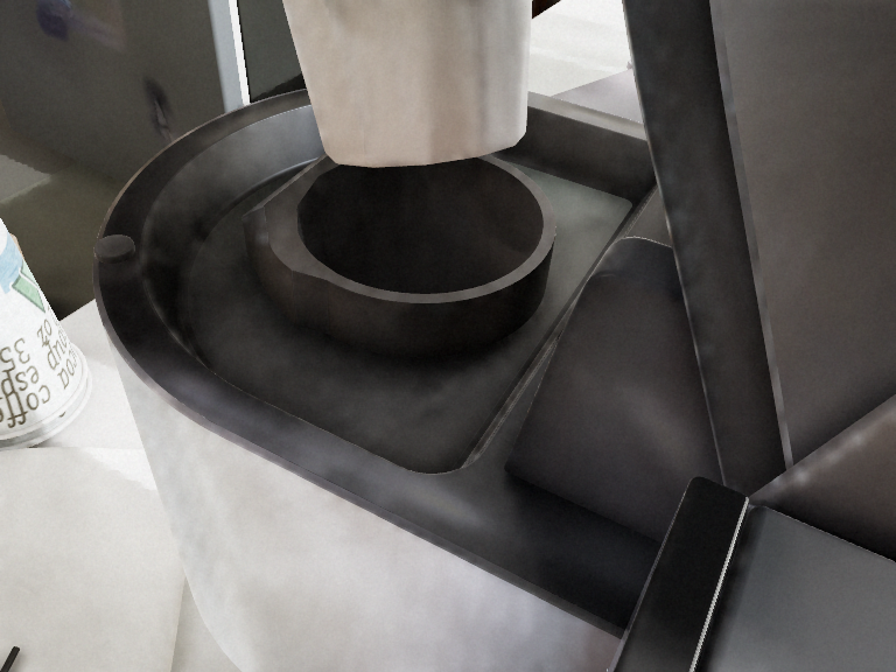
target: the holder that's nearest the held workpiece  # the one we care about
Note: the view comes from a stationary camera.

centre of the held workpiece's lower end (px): (425, 146)
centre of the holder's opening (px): (420, 214)
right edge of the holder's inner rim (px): (542, 219)
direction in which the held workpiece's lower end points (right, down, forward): [0.09, 0.91, 0.39]
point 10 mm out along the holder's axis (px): (422, 167)
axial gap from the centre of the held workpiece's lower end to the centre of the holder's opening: 9.2 mm
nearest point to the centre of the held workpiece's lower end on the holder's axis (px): (422, 171)
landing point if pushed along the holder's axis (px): (424, 188)
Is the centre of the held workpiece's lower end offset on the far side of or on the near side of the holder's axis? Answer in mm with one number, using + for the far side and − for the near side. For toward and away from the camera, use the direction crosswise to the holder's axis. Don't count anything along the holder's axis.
8.9
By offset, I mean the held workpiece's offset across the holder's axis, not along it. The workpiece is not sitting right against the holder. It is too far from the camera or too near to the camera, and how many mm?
Too far from the camera, by 8.9 mm.
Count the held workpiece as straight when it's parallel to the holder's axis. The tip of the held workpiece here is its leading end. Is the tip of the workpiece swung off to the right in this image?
Yes.
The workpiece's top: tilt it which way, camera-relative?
Toward the camera.
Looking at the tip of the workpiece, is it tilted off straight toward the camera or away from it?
Toward
